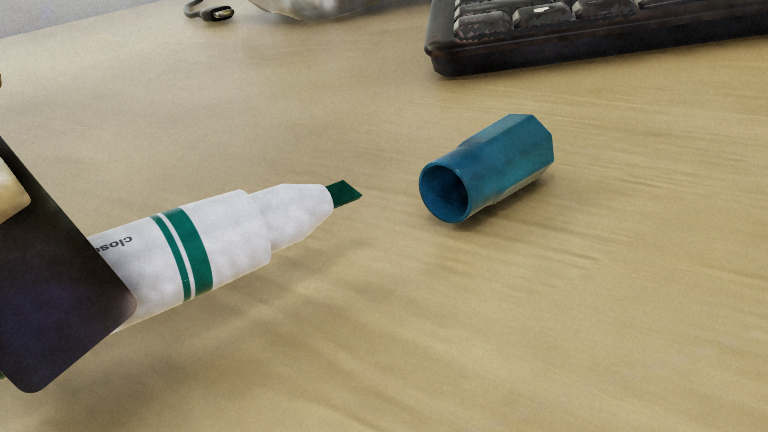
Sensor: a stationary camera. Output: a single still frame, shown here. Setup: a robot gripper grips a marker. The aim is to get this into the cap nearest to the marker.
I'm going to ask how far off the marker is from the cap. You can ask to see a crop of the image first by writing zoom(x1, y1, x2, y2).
zoom(190, 0, 510, 320)
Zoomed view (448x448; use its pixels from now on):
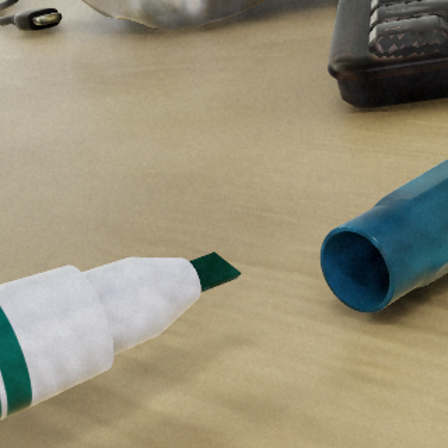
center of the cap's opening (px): (355, 270)
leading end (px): (235, 268)
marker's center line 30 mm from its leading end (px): (53, 337)
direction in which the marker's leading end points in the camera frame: [0.81, -0.33, 0.47]
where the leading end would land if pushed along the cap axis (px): (301, 233)
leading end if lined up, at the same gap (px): (290, 309)
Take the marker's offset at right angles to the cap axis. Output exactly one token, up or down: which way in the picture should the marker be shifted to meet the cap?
down
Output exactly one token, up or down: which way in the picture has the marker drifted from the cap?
up
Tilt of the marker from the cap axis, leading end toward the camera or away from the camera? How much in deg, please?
toward, 12°
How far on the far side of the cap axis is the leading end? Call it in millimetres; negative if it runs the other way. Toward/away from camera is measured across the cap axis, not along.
6.5
